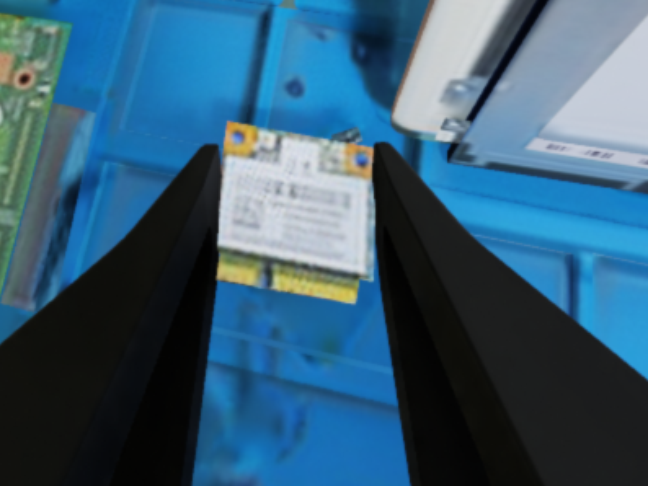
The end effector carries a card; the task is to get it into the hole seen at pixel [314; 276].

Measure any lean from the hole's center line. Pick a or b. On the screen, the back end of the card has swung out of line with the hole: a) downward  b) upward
b
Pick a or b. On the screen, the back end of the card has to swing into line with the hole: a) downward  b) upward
a
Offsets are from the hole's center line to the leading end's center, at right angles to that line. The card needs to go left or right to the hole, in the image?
Right
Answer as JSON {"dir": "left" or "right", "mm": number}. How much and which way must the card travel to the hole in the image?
{"dir": "right", "mm": 3.2}
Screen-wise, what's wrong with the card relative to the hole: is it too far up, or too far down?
It's too far up on the screen.
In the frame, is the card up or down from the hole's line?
It's up from the line in the frame.
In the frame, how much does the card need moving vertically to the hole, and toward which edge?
14.8 mm, toward the bottom edge
